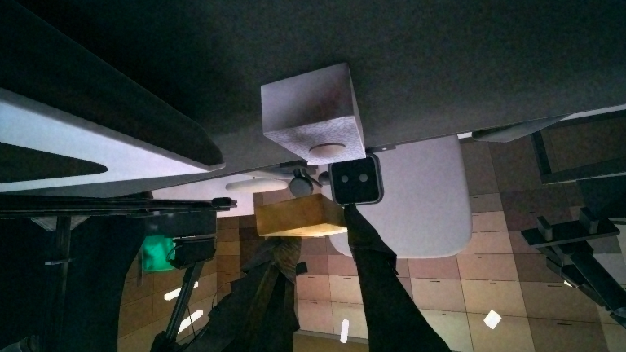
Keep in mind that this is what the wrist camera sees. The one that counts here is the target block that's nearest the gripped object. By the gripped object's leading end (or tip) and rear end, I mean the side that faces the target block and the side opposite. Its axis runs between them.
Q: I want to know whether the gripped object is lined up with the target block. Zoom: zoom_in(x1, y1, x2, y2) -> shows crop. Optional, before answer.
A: zoom_in(240, 100, 400, 260)
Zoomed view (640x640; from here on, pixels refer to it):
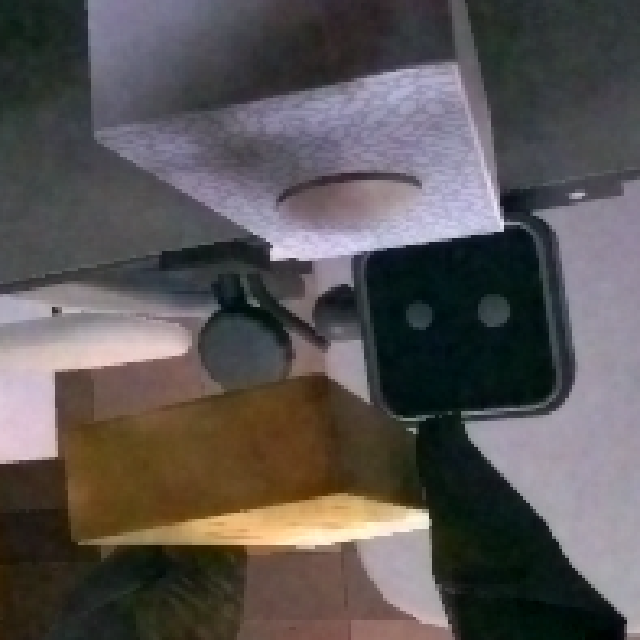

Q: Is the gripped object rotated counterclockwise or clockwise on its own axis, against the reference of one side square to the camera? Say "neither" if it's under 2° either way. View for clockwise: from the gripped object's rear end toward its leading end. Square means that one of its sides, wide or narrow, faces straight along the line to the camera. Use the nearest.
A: counterclockwise

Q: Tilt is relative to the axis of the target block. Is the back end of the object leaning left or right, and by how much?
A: Right, 4°

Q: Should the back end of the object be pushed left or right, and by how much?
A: Left, 4°

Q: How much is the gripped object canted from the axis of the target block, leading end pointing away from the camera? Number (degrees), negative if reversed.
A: 8

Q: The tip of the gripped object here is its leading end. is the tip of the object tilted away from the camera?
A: yes

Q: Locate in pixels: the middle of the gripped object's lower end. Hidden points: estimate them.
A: (309, 442)

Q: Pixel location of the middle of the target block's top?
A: (350, 203)

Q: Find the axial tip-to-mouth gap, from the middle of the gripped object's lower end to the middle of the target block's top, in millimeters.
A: 30 mm

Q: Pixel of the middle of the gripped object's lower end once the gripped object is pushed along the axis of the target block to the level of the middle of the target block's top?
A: (289, 210)

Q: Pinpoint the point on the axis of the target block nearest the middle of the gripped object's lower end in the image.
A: (373, 437)
